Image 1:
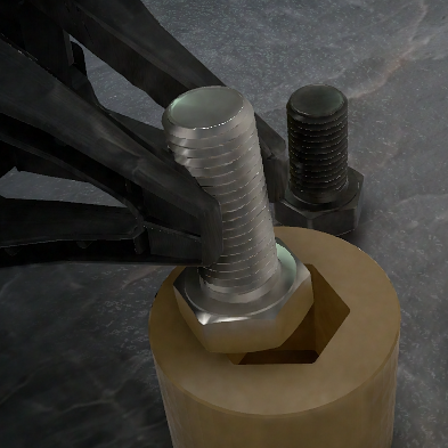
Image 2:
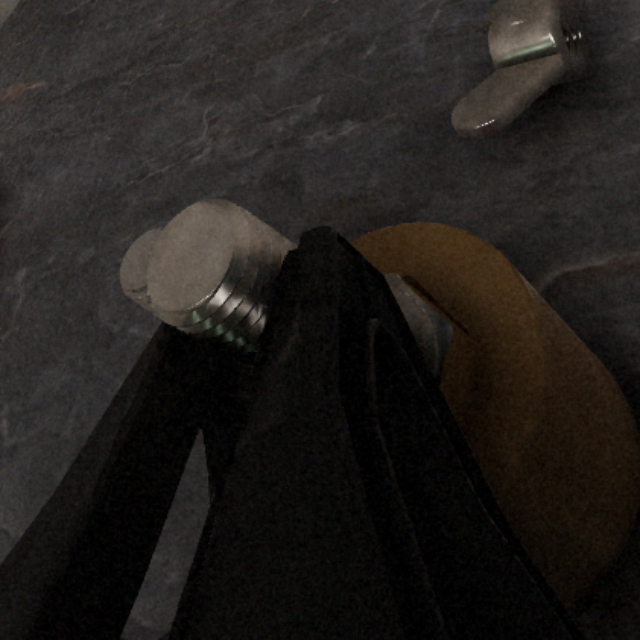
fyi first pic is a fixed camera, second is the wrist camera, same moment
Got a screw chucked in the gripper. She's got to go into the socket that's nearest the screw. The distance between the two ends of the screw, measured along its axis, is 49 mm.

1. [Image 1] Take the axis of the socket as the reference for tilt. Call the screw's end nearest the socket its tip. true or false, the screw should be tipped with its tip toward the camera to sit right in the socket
false
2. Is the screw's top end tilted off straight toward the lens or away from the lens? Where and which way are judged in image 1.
Away from the lens, 4 degrees.
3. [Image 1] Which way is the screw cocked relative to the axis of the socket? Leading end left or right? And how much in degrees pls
4 degrees right
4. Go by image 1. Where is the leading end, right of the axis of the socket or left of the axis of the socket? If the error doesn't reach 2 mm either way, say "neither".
Left
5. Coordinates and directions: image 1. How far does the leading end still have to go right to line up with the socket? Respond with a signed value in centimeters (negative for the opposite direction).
0.55
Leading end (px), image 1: [247, 310]
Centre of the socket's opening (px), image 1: [274, 311]
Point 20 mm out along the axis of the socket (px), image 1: [269, 242]
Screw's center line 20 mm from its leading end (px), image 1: [232, 236]
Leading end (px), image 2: [400, 381]
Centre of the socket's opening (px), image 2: [381, 366]
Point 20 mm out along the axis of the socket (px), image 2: [310, 309]
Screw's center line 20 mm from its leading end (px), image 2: [327, 337]
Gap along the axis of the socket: 0.13 cm
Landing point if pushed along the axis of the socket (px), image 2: [404, 384]
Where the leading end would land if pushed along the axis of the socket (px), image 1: [248, 314]
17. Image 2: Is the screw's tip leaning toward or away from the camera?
It's leaning away from the camera.
